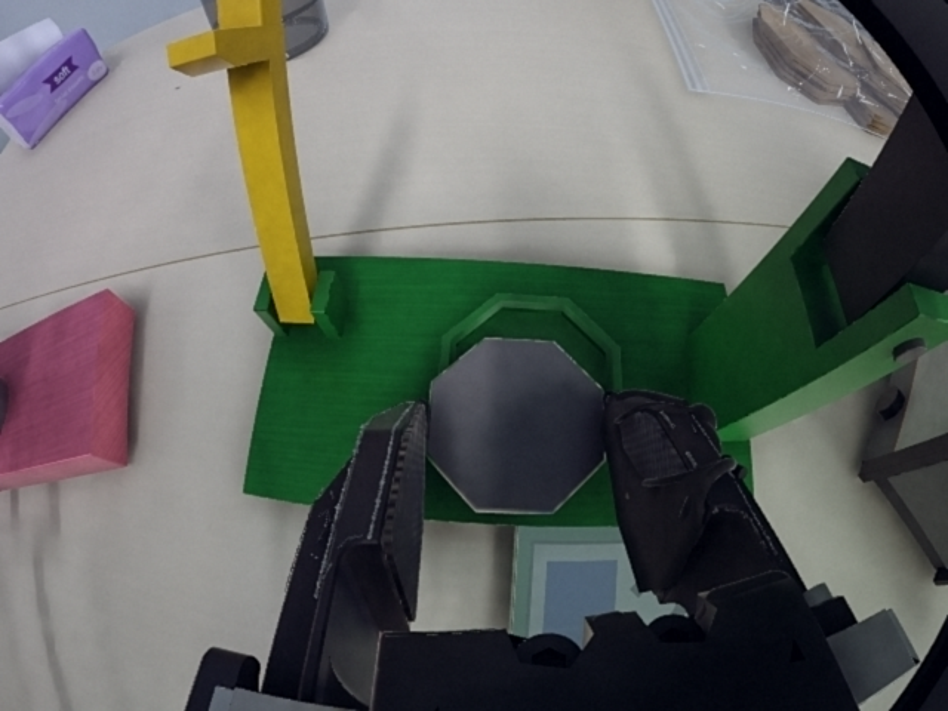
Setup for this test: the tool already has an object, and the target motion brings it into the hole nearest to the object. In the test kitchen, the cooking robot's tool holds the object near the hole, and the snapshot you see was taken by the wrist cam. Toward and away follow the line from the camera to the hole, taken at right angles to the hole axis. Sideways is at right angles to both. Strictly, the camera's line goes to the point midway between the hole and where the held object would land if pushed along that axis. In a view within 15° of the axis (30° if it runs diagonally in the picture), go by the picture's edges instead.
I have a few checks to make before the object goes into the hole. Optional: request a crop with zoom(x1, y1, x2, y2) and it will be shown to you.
zoom(230, 200, 710, 680)
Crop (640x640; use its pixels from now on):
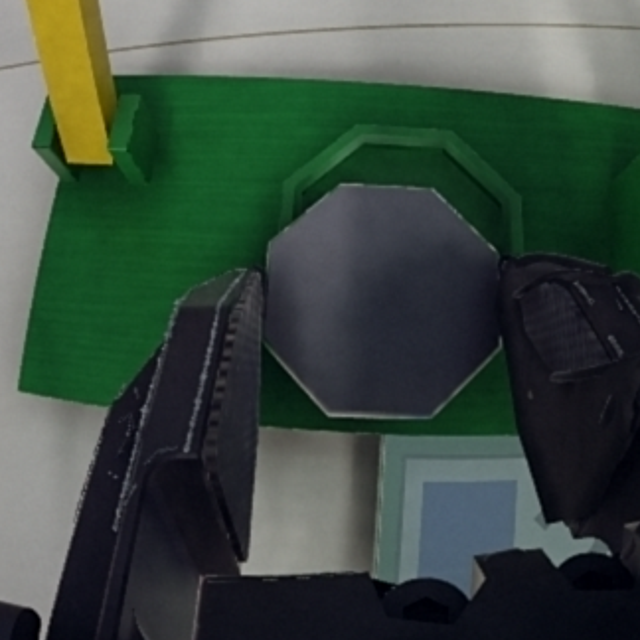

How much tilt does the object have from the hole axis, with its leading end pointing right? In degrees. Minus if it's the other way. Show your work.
Leading end at (379, 308)
10 mm back along its center line: (383, 296)
If it were straight, that would be at (384, 296)
The difference has a component of 0.2 px left
At about 5.4 px/mm, that's 0.2 / 5.4 = 0.0 mm
Its back end leans asin(0.0 / 10) = 0° that way
=> 0

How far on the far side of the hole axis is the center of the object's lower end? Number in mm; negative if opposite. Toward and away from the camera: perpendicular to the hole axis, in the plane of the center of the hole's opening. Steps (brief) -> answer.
Leading end at (379, 308), hole at (403, 235)
Gap along the axis ≈ 2.5 mm
Pushed straight in, it lands at (378, 311)
Its miss has a component of 79.4 px to the near side
Scale that way ≈ 4.56 px/mm
Offset = 79.4 / 4.56 = 17.4 mm
=> -17.4

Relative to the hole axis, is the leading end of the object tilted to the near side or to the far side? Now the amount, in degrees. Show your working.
If it were straight, the object would be seen about 13° from end-on
It's seen about 13° from end-on
Its back end leans 13 - 13 = 0°
=> 0°
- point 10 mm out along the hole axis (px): (409, 218)
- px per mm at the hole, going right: 4.6
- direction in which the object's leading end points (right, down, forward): [0.00, 0.38, 0.93]
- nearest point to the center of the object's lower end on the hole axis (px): (404, 231)
